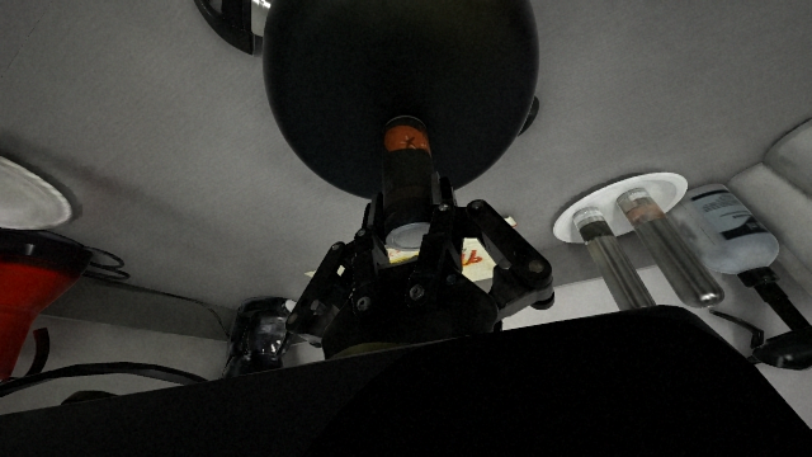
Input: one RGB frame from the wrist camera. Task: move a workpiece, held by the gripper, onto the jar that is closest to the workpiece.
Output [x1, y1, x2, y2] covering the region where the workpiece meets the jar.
[350, 140, 480, 270]
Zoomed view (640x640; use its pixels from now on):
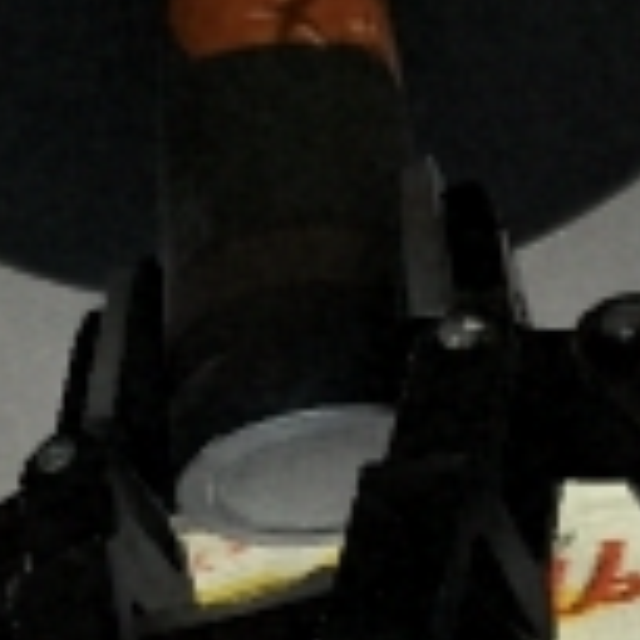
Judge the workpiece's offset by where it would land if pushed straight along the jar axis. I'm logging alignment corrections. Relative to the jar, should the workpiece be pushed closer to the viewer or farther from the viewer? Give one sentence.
It should be pushed closer to the viewer.
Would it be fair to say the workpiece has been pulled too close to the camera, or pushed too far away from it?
pushed
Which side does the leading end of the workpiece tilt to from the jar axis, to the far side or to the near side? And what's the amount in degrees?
Near side, 5°
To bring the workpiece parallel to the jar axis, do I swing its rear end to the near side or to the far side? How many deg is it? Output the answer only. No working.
Near side, 5°
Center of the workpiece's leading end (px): [312, 405]
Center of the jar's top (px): [308, 373]
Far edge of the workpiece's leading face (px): [318, 469]
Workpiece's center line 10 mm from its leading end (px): [322, 468]
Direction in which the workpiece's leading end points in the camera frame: [-0.12, -0.87, 0.48]
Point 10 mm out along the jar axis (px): [315, 431]
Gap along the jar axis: 4.0 mm
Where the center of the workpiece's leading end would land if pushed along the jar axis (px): [310, 382]
